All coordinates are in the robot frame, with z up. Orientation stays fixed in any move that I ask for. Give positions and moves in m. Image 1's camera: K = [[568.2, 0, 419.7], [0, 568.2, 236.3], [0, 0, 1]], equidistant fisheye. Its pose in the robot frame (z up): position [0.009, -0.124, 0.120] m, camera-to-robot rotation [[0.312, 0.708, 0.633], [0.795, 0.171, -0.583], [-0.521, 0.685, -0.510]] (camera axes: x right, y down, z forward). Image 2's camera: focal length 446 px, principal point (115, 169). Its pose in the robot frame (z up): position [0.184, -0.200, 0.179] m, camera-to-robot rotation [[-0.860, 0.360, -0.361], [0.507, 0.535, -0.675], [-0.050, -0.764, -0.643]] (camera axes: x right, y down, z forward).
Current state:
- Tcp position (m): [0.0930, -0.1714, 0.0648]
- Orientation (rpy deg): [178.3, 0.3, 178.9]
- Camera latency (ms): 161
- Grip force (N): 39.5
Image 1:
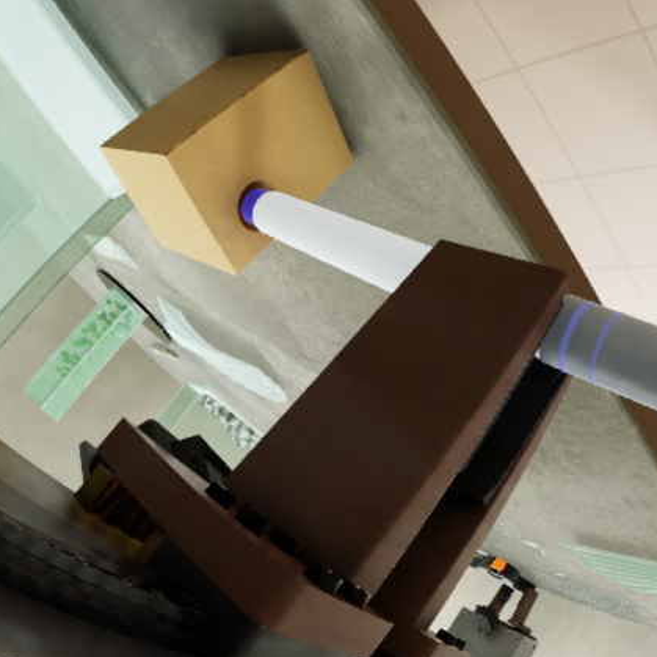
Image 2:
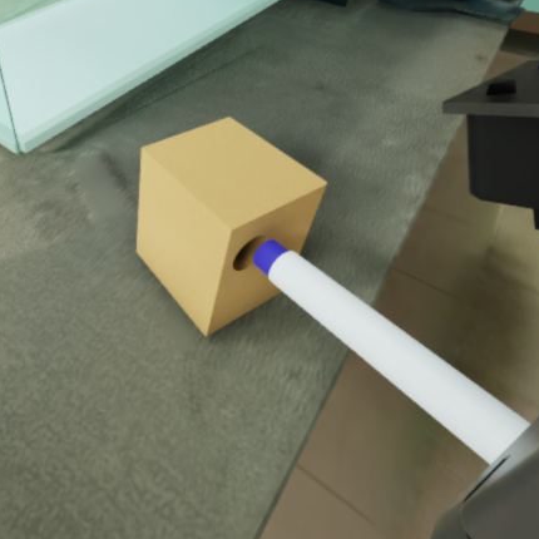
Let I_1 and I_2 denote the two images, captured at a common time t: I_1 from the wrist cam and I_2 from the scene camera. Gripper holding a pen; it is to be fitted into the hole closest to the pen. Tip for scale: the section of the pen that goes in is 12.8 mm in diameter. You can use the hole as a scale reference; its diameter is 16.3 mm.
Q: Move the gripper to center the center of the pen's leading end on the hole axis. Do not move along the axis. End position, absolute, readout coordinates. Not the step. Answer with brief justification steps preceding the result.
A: Now at [0.0930, -0.1714, 0.0648]
Move by [0.0027, 0.0000, -0.0023]
x: 0.0930 + 0.0027 = 0.0957
y: -0.1714 + 0.0000 = -0.1714
z: 0.0648 - 0.0023 = 0.0625
Answer: [0.0957, -0.1714, 0.0625]
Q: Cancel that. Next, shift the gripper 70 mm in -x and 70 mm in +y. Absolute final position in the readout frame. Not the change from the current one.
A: [0.0230, -0.1014, 0.0648]
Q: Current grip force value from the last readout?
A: 39.5 N
